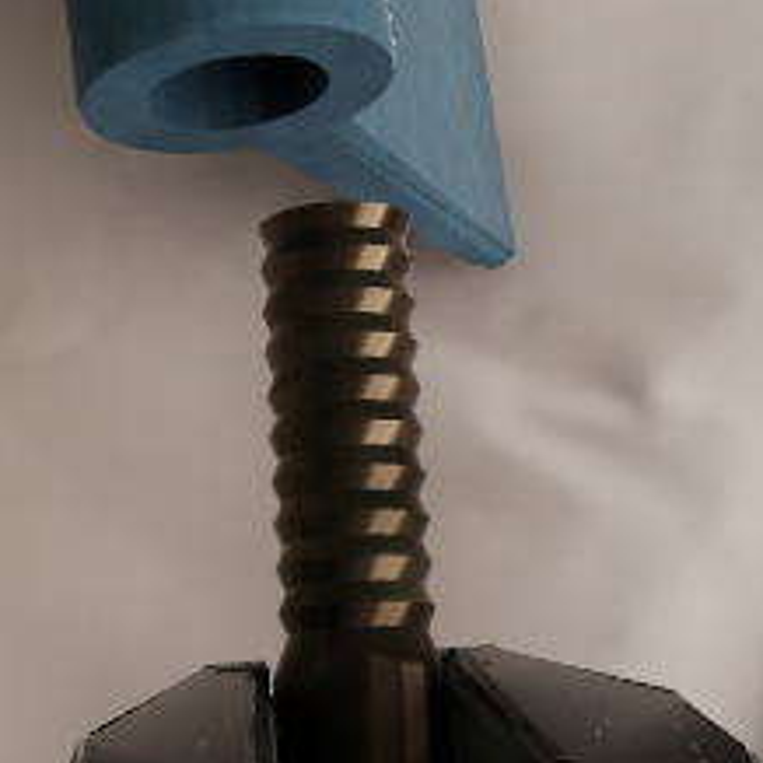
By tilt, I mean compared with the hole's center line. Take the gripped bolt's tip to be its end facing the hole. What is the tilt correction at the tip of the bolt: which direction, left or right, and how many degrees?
Left, 4°
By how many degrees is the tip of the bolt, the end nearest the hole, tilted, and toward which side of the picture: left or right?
4° to the right
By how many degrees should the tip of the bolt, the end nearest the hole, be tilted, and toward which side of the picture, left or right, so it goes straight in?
4° to the left
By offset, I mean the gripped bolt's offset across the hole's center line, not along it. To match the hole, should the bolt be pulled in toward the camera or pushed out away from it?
Pulled in
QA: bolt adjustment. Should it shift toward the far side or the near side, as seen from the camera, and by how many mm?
Near side, 2.5 mm
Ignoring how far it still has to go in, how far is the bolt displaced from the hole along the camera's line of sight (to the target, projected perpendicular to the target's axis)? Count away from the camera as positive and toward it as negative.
+2.5 mm
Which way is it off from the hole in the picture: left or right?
Right
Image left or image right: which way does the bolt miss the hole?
Image right
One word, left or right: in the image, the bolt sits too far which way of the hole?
right
